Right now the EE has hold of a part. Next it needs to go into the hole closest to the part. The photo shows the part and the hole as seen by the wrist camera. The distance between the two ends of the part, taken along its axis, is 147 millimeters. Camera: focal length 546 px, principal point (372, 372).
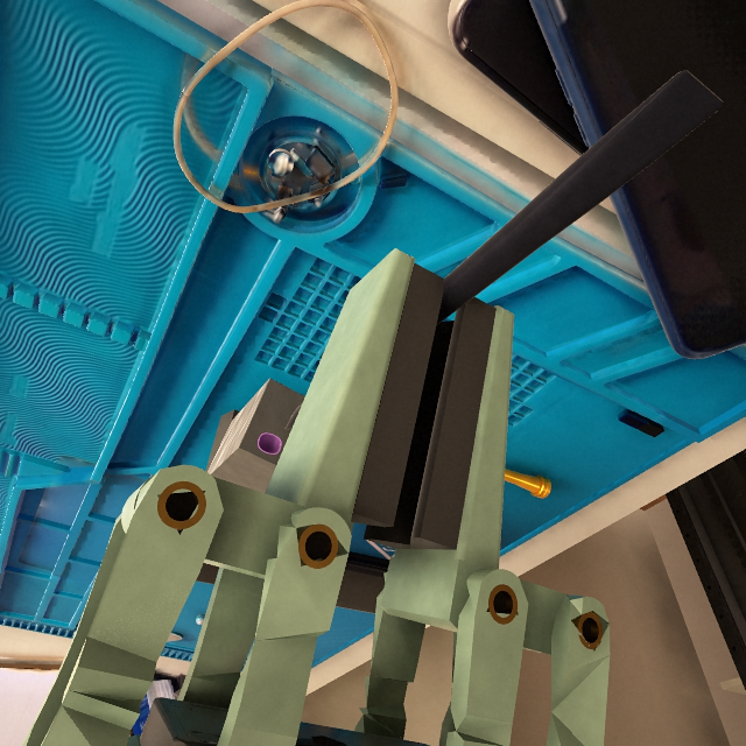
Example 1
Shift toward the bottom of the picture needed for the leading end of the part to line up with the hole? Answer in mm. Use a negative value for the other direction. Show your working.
Leading end at (285, 429), hole at (269, 443)
Gap along the axis ≈ 31.3 mm
Pushed straight in, it lands at (256, 454)
Its miss has a component of 13.2 px toward the bottom of the picture
Scale that way ≈ 2.48 px/mm
Offset = 13.2 / 2.48 = 5.3 mm
Answer: -5.3
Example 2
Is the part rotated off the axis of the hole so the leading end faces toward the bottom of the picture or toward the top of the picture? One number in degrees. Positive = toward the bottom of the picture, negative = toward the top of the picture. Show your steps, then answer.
Leading end at (285, 429)
50 mm back along its center line: (353, 374)
If it were straight, that would be at (353, 371)
The difference has a component of 3.5 px toward the bottom of the picture
At about 3.36 px/mm, that's 3.5 / 3.36 = 1.0 mm
Its rear end leans asin(1.0 / 50) = 1° that way, so its leading end points toward the top of the picture
Answer: -1
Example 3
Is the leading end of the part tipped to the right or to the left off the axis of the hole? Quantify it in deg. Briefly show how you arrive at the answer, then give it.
Leading end at (285, 429)
50 mm back along its center line: (353, 374)
If it were straight, that would be at (353, 371)
The difference has a component of 0.7 px to the left
At about 3.43 px/mm, that's 0.7 / 3.43 = 0.2 mm
Its rear end leans asin(0.2 / 50) = 0° that way
Answer: 0°
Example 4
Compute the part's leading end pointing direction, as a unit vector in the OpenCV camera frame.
[-0.48, 0.37, 0.79]
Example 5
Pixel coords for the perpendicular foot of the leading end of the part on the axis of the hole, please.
(300, 417)
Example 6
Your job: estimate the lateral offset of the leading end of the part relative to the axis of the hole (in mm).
7.3 mm
